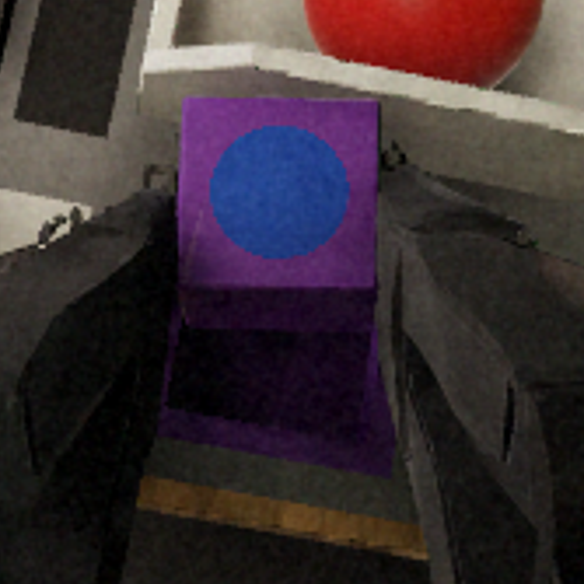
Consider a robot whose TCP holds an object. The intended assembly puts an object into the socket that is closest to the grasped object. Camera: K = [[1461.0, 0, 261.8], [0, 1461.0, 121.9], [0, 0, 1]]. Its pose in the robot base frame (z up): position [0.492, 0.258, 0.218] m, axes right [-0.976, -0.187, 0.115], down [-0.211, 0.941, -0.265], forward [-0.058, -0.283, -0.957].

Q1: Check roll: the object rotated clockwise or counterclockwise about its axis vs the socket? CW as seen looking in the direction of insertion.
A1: Counterclockwise
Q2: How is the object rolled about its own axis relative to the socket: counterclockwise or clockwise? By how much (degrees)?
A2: Counterclockwise, 9°
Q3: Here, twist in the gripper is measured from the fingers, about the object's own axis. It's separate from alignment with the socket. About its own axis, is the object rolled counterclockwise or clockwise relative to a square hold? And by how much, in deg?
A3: Clockwise, 2°
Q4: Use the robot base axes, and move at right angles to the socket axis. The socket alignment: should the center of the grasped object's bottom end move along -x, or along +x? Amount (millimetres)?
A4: -x, 3 mm
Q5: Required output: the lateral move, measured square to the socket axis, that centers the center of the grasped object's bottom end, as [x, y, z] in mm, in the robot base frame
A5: [-2.6, 9.2, 0.0]
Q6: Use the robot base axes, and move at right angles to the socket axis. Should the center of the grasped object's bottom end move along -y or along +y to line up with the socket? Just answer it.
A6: +y
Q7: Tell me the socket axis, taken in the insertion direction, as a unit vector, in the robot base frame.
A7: [0.00, 0.00, -1.00]
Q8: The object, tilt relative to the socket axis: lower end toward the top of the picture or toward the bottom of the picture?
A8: Down
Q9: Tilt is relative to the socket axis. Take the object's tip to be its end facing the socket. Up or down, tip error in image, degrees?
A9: Down 4°
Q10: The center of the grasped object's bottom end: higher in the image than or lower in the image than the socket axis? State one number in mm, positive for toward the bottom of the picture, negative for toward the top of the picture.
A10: -9
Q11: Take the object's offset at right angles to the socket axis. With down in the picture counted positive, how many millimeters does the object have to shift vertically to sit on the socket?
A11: 9 mm
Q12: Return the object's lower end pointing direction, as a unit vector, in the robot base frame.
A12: [-0.14, 0.04, -0.99]
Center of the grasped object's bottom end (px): (280, 241)
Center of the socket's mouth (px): (282, 325)
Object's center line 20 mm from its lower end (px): (279, 196)
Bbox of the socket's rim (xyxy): [161, 207, 398, 446]
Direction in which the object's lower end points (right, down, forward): [0.02, 0.33, 0.94]
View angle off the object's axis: 14°
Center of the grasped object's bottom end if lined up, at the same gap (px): (287, 319)
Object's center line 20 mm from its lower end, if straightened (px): (303, 207)
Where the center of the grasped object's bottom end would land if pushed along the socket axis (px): (275, 249)
